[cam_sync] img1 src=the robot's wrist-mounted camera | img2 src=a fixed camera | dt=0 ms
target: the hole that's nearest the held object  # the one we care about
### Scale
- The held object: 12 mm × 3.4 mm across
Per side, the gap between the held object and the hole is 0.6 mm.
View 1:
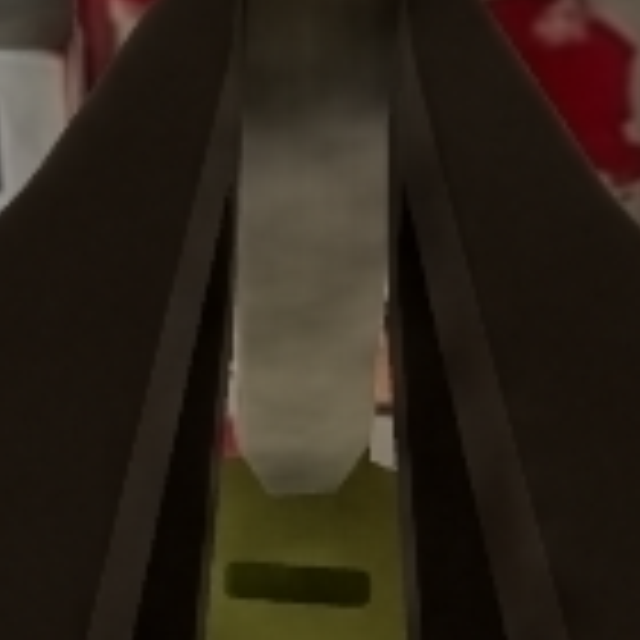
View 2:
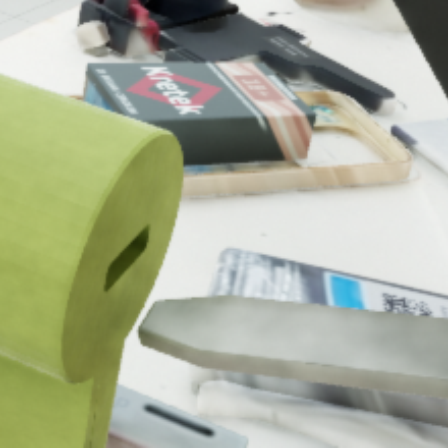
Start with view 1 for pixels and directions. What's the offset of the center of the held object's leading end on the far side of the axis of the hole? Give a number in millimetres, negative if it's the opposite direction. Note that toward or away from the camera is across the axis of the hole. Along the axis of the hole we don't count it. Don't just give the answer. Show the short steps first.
View 1: leading end at (302, 481), hole at (297, 584)
View 2: leading end at (146, 322), hole at (128, 257)
Let g be the gap along the axis, d the offset away from view 1's camera, and s the offset to the right in view 1
s ≈ 0.3 mm
In view 1 it looks 10.0 mm out along the axis: 0.63 g + 0.78 d = 10.0
In view 2 it looks 5.7 mm out along the axis: 0.95 g + 0.19 d - 0.23 s = 5.7
Solving: g = 4.2 mm, d = 9.4 mm
Answer: +9.4

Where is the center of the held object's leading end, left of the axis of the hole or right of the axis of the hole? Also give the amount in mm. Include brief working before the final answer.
Leading end at (302, 481), hole at (297, 584)
Gap along the axis ≈ 4.1 mm
Pushed straight in, it lands at (301, 509)
Its miss has a component of 3.0 px right
Scale that way ≈ 10.9 px/mm
Offset = 3.0 / 10.9 = 0.3 mm
Answer: 0.3 mm right

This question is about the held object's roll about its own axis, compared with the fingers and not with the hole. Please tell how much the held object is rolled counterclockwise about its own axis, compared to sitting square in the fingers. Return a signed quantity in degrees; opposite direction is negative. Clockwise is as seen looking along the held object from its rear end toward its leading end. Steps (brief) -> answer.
Across its leading end, its midline runs from (263, 484) to (341, 478)
Square in the fingers, that would run from (263, 480) to (341, 482)
So it's rolled about 7° counterclockwise
Answer: +7

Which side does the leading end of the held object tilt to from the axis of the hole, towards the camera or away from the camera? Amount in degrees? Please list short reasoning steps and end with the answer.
If it were straight, the held object would be seen about 42° from end-on
It's seen about 24° from end-on
Its rear end leans 42 - 24 = 18° towards the camera, so its leading end points away from the camera
Answer: 18° away

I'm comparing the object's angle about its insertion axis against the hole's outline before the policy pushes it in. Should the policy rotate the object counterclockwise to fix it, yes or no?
No.

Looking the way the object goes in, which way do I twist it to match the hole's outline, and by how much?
Clockwise, 11°
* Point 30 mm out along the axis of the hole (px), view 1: (301, 356)
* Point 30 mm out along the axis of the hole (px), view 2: (334, 336)
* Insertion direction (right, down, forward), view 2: [-0.92, -0.30, 0.25]
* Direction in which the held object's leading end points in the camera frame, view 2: [-0.92, -0.01, 0.39]
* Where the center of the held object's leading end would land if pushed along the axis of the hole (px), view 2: (120, 311)
